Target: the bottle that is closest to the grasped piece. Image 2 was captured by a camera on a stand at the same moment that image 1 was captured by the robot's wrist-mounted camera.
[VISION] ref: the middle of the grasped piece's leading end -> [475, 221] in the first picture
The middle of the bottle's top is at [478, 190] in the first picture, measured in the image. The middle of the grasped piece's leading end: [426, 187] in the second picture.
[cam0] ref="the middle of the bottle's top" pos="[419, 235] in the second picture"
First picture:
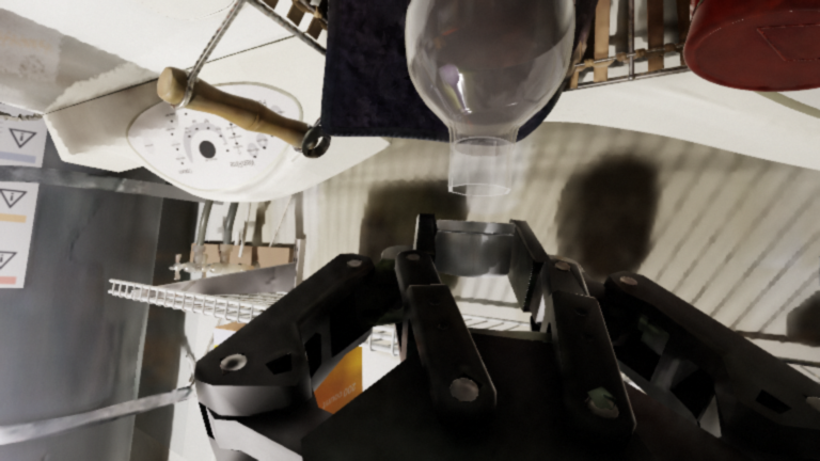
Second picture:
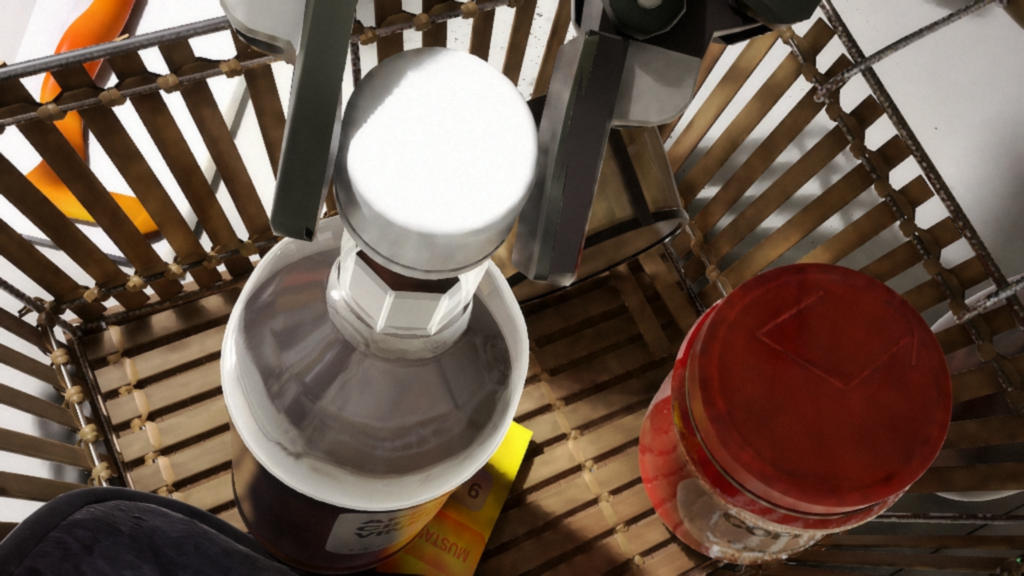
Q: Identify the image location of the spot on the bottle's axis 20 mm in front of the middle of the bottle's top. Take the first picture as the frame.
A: [476, 239]
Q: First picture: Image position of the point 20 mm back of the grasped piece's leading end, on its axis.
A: [472, 270]
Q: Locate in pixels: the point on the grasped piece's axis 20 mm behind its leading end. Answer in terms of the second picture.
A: [448, 138]
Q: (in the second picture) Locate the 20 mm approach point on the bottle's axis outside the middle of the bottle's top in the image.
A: [438, 180]
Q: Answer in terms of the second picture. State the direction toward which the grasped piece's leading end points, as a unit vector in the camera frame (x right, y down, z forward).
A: [-0.24, 0.27, 0.93]
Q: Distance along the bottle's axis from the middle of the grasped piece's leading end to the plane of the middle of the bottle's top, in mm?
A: 13 mm
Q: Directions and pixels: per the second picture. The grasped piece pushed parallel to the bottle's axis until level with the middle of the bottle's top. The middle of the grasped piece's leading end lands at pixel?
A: [414, 222]
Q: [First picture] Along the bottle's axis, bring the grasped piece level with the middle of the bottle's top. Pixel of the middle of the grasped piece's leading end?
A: [477, 189]
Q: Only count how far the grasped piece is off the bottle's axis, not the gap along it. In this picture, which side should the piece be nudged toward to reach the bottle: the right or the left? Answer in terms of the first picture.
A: It should be nudged toward the right.
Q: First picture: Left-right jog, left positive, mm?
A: -1 mm
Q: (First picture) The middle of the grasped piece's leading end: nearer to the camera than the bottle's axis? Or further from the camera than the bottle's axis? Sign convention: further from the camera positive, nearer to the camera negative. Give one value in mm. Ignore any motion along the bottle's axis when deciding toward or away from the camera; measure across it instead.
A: -3
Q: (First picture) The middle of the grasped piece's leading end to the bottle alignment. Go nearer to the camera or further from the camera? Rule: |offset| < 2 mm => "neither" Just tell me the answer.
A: Further
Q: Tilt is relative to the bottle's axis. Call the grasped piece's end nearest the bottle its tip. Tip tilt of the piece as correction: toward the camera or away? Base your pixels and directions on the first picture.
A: As correction, the tip should be tilted 7.4° away from the camera.
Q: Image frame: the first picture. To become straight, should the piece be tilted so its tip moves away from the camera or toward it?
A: It should be tilted so its tip moves away from the camera.
